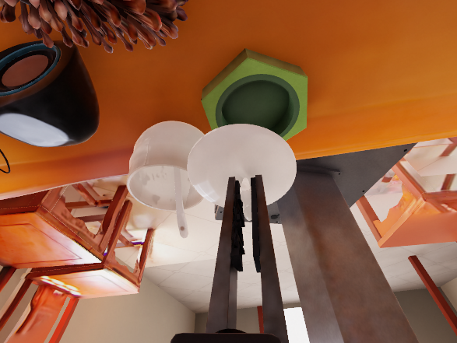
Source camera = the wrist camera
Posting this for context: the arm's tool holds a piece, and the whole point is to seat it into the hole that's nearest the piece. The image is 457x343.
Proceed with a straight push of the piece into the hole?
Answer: No. Swing the piece's back end 4° right and 9° to the far side, pivoting on its leading end. Move the piece 0.021 m right and 0.014 m to the far side. Then guide it straight in.
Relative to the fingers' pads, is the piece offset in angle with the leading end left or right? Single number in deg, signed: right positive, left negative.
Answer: -1
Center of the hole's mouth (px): [257, 115]
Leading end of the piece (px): [241, 171]
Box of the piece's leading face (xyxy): [187, 122, 295, 206]
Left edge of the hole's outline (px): [221, 122]
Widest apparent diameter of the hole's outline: 74 px
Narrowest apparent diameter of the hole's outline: 61 px
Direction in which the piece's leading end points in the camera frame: [0.03, -0.57, 0.82]
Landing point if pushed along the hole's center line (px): [234, 107]
